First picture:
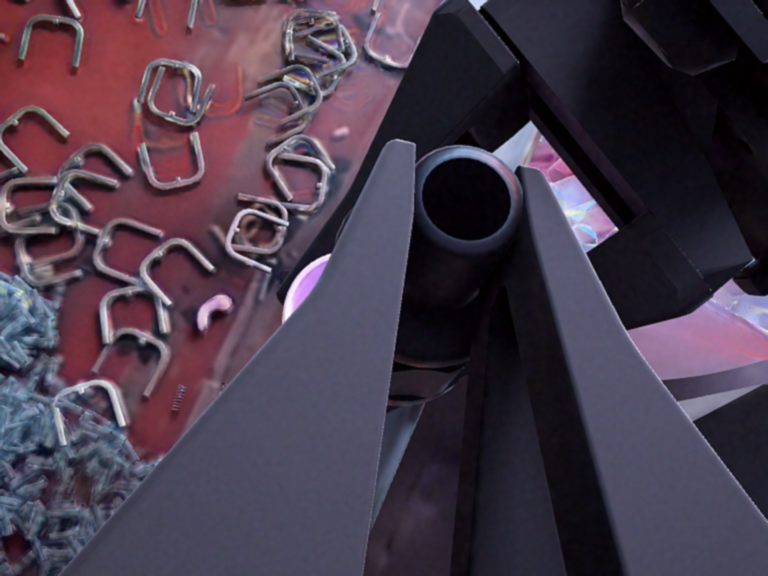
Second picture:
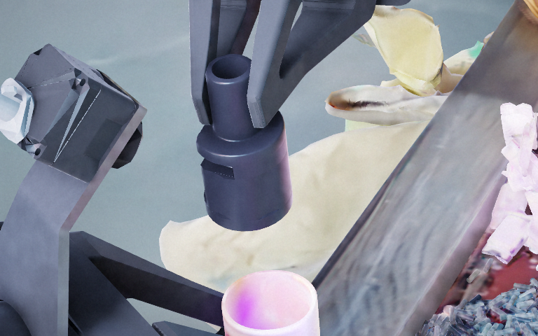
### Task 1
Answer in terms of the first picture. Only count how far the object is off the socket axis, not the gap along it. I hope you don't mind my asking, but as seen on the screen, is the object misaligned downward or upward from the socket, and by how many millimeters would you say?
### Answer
Downward, 7 mm
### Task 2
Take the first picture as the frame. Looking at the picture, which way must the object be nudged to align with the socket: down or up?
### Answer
Up
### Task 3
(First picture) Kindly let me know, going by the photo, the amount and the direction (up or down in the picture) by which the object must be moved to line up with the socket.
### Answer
Up, 7 mm
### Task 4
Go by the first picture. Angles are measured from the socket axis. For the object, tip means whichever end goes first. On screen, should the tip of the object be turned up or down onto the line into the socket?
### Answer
up
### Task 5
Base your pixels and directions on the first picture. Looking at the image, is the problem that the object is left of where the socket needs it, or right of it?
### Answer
It's right of it.
